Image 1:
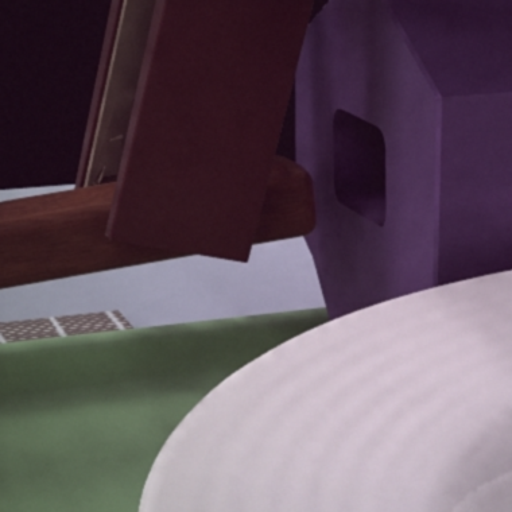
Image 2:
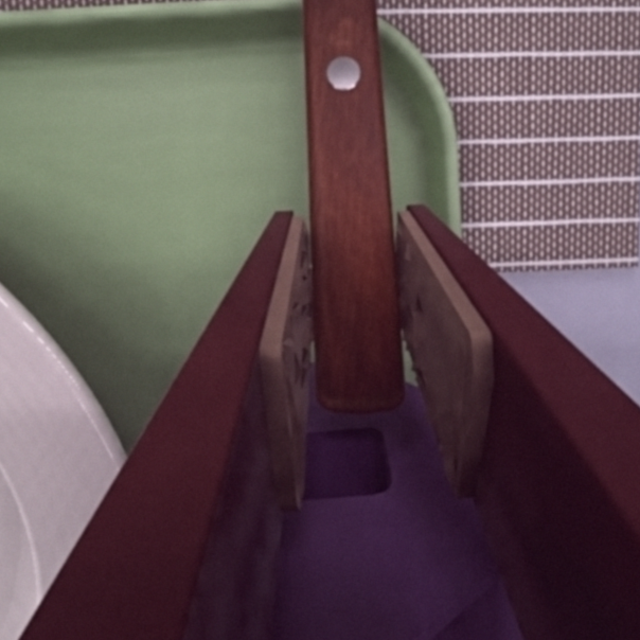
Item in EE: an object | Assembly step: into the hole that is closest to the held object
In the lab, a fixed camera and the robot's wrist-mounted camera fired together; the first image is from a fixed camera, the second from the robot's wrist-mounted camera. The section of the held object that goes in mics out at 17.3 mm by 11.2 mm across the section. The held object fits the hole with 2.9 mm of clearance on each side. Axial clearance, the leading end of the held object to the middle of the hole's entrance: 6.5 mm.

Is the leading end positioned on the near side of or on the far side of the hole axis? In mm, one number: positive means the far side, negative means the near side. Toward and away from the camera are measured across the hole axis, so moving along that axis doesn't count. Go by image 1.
+8
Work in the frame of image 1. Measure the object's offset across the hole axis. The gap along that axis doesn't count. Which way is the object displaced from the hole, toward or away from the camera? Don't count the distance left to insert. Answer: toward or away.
away
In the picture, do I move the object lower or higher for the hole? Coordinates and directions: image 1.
Move it higher in the picture.
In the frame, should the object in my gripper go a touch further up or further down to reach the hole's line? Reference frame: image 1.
up
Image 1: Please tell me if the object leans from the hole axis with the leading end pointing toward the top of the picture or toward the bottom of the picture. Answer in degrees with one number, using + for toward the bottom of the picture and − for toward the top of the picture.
-5
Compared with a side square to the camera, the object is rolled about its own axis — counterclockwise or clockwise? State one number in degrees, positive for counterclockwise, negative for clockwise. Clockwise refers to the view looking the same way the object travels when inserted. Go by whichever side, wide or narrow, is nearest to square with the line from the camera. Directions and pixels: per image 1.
-18
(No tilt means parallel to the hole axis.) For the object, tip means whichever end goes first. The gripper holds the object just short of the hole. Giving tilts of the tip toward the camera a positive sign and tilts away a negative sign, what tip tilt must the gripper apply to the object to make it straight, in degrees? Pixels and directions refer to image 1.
-3°
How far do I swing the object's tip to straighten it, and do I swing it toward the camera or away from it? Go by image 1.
3°, away from the camera
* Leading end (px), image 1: [308, 191]
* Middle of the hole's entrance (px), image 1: [358, 166]
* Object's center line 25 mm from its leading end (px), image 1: [170, 216]
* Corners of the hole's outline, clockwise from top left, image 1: [333, 105], [387, 130], [385, 230], [333, 198]
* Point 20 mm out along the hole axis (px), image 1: [248, 176]
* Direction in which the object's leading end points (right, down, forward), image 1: [0.91, -0.18, 0.37]
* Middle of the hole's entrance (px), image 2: [325, 460]
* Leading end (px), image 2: [361, 405]
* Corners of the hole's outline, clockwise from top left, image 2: [271, 435], [384, 426], [394, 493], [249, 504]
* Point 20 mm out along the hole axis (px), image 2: [315, 354]
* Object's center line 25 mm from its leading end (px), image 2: [354, 277]
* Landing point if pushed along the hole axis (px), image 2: [364, 437]
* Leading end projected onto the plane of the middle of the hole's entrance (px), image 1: [342, 188]
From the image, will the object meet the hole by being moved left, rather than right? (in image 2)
Yes
